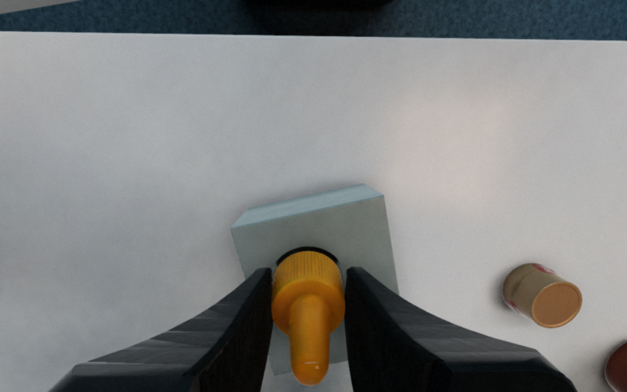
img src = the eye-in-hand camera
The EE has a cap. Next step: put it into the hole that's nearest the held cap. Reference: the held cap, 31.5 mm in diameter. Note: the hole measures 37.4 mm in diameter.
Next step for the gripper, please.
Tilt the cap's tail end 5.1° towards the camera, pivoting on its leading end. Move the cap 3.6 mm away from the camera. Then guide it straight in.
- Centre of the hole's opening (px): [307, 282]
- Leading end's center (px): [307, 280]
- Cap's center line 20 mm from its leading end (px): [308, 311]
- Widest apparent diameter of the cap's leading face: 67 px
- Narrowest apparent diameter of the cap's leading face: 57 px
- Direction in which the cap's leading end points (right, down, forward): [-0.04, -0.28, 0.96]
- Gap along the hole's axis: 4.2 mm
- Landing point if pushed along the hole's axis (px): [307, 275]
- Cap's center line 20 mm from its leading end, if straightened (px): [308, 308]
